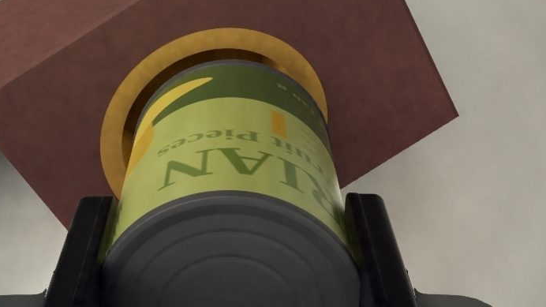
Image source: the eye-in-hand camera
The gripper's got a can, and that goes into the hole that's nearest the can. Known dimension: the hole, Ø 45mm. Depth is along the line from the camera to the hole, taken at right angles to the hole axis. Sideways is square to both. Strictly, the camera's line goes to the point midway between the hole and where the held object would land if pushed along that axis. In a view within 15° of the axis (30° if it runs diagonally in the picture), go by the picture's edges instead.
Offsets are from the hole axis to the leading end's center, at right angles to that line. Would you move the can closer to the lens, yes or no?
No
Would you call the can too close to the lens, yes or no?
Yes
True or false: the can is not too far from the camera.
True
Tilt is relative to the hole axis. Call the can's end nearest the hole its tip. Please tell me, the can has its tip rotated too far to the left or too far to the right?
Too far to the right.
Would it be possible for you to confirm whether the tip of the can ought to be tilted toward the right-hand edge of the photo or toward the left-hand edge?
It ought to be tilted toward the left-hand edge.
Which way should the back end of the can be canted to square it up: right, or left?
It should be canted right.
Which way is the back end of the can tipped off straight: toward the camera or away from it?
The back end is tipped toward the camera.
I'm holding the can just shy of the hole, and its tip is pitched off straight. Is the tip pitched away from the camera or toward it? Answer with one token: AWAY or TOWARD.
AWAY
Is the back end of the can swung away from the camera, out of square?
No
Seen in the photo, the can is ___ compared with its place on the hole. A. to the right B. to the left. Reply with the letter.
A
